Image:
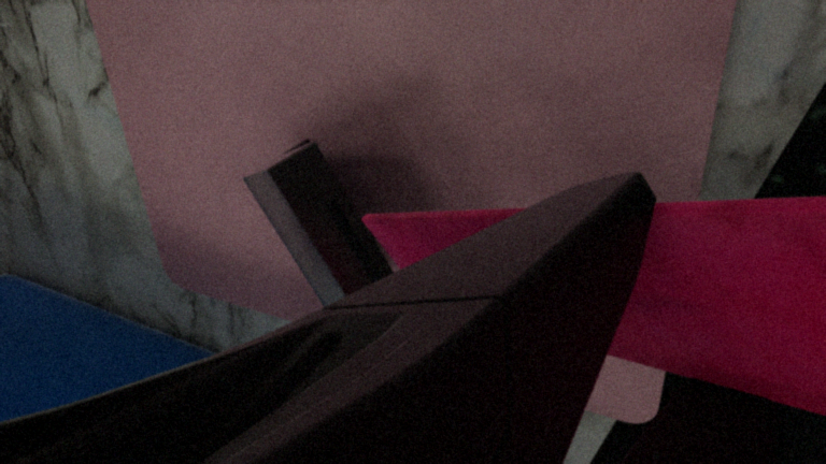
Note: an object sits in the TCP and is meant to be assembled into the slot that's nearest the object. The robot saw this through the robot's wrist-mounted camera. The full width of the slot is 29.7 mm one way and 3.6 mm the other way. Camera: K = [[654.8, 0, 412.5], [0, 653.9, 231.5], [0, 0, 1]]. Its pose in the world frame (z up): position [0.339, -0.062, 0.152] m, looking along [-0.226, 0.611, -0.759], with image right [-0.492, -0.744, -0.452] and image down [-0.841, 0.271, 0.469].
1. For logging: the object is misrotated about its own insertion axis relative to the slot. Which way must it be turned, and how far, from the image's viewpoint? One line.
clockwise 8 degrees
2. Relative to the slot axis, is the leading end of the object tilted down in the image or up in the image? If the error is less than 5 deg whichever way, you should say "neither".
neither
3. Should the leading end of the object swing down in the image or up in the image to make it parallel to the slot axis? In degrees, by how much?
up, 1 deg
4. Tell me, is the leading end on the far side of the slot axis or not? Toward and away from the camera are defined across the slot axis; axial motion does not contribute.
yes
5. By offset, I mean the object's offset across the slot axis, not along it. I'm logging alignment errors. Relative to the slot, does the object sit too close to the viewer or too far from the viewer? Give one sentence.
It sits too far from the viewer.
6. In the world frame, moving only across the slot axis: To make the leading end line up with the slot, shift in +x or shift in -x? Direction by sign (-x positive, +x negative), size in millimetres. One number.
-3.3
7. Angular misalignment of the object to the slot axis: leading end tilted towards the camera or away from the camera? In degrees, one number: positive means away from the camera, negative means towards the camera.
0
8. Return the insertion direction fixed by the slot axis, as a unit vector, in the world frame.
[0.00, 0.84, -0.54]
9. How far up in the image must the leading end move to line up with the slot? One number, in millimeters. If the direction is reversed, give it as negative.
1.7
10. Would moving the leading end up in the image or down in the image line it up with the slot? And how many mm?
up, 1.7 mm
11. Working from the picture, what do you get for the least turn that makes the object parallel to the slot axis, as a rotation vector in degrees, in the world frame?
[-1, 0, 0]
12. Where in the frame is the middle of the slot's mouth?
(357, 247)
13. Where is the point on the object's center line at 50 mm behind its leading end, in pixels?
(504, 275)
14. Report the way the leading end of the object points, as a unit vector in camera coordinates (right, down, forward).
[-0.39, -0.01, 0.92]
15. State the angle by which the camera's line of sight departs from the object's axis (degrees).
22 deg
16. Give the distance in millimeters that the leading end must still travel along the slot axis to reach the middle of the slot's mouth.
24.4 mm
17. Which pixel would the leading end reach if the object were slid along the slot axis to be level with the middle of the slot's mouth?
(366, 254)
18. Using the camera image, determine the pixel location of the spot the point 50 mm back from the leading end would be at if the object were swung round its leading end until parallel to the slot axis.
(502, 278)
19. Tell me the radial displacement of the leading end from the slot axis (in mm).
3.4 mm
